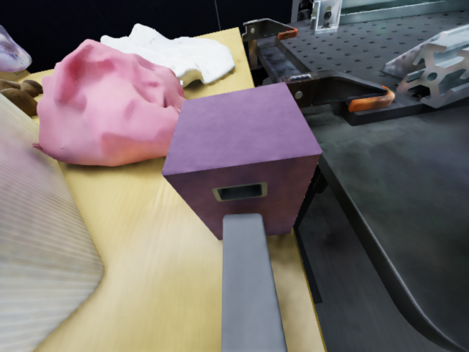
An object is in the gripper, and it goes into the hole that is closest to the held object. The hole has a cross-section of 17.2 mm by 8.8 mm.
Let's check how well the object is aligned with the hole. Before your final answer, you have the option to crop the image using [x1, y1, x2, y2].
[130, 140, 340, 350]
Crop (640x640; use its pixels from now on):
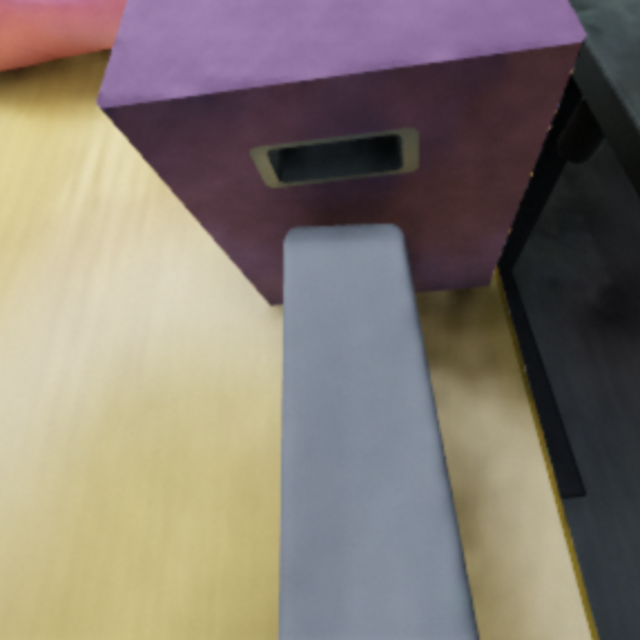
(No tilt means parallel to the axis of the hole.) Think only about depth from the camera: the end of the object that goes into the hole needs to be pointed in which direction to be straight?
Toward the camera
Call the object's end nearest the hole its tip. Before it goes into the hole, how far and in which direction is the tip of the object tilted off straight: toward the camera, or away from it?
10° away from the camera
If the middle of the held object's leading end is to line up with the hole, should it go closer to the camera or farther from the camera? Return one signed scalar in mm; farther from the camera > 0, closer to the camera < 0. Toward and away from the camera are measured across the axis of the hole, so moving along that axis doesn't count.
-11.2
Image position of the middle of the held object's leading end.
(342, 235)
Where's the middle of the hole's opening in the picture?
(336, 160)
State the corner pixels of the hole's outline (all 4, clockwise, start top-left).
(264, 150), (401, 133), (403, 169), (280, 183)
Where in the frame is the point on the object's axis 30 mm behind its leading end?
(363, 506)
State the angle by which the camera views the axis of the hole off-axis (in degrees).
59 deg
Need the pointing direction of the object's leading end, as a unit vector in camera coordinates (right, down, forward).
[-0.03, -0.68, 0.73]
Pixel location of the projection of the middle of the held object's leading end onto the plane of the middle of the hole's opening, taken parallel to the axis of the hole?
(339, 199)
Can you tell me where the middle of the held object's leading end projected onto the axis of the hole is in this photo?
(339, 199)
